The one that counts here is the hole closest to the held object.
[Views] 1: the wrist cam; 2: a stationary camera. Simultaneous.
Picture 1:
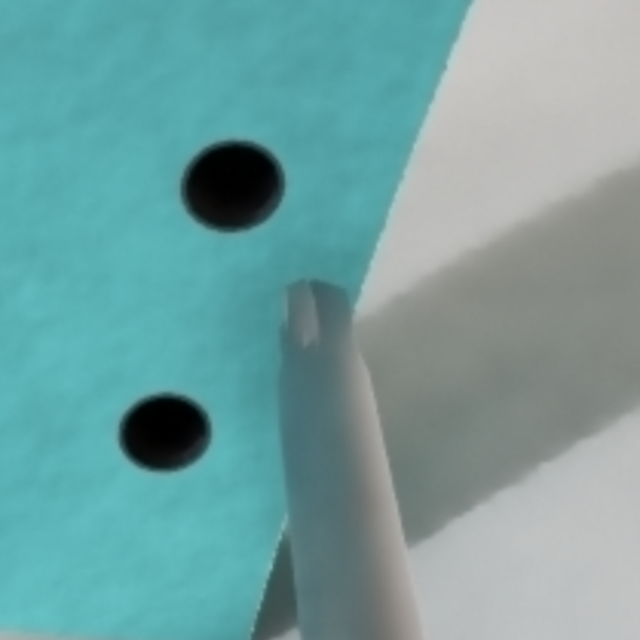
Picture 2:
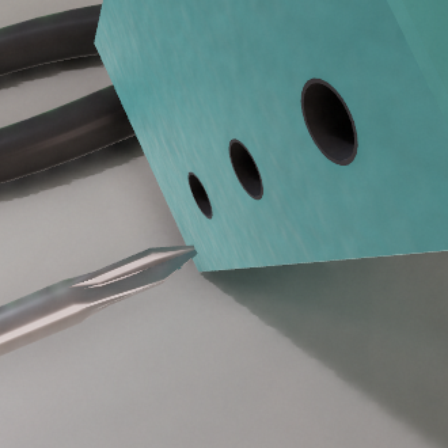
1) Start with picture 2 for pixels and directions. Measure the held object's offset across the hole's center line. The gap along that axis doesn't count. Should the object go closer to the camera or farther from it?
Closer

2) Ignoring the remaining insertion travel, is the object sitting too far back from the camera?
Yes.

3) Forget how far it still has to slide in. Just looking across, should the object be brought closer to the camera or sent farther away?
closer

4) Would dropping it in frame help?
No

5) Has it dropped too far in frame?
Yes
